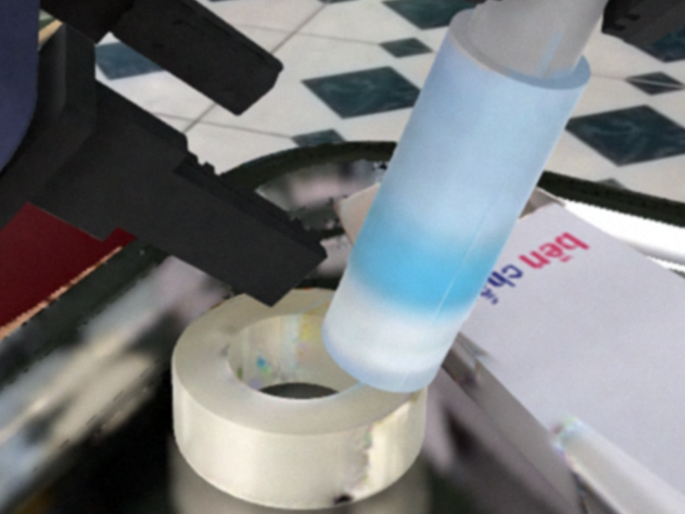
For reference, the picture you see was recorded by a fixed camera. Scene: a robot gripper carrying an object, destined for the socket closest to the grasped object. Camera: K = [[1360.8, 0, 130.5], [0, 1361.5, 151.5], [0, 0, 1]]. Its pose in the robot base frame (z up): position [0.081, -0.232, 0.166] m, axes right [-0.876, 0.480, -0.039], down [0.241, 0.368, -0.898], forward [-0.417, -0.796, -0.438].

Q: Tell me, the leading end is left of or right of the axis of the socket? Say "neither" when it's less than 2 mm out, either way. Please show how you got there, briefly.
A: Leading end at (379, 347), socket at (298, 355)
Gap along the axis ≈ 9.5 mm
Pushed straight in, it lands at (377, 391)
Its miss has a component of 79.5 px right
Scale that way ≈ 5.56 px/mm
Offset = 79.5 / 5.56 = 14.3 mm
=> right

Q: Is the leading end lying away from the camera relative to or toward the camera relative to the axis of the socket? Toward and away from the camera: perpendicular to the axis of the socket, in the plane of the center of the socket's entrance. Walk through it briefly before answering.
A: Leading end at (379, 347), socket at (298, 355)
Gap along the axis ≈ 9.5 mm
Pushed straight in, it lands at (377, 391)
Its miss has a component of 32.1 px toward the camera
Scale that way ≈ 3.2 px/mm
Offset = 32.1 / 3.2 = 10.0 mm
=> toward

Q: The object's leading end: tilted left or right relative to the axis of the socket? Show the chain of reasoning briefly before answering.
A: Leading end at (379, 347)
50 mm back along its center line: (487, 117)
If it were straight, that would be at (392, 84)
The difference has a component of 94.0 px right
At about 6.54 px/mm, that's 94.0 / 6.54 = 14.4 mm
Its upper end leans asin(14.4 / 50) = 17° that way, so its leading end points left
=> left

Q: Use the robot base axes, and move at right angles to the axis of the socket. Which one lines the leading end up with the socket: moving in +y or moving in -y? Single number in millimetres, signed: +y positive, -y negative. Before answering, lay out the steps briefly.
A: Move right ≈ -14.3 mm, along [-0.79, 0.61, 0.00]
Move away from the camera ≈ 10.0 mm, along [-0.61, -0.79, 0.00]
y: -14.3 × 0.61 + 10.0 × -0.79 = -16.6 mm
=> -16.6

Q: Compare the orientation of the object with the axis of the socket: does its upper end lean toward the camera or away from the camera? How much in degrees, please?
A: toward, 7 degrees

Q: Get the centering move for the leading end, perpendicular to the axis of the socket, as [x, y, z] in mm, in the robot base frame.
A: [5.2, -16.6, 0.0]

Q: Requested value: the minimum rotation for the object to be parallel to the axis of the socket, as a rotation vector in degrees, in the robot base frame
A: [16, 9, 0]

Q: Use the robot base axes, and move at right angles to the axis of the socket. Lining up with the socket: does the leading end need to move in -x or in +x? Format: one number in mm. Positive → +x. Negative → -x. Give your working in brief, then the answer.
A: Move right ≈ -14.3 mm, along [-0.79, 0.61, 0.00]
Move away from the camera ≈ 10.0 mm, along [-0.61, -0.79, 0.00]
x: -14.3 × -0.79 + 10.0 × -0.61 = 5.2 mm
=> 5.2

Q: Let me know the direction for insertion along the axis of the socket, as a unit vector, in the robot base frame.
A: [0.00, 0.00, -1.00]
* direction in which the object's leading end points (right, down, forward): [-0.23, 0.79, 0.57]
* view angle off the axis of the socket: 55 degrees
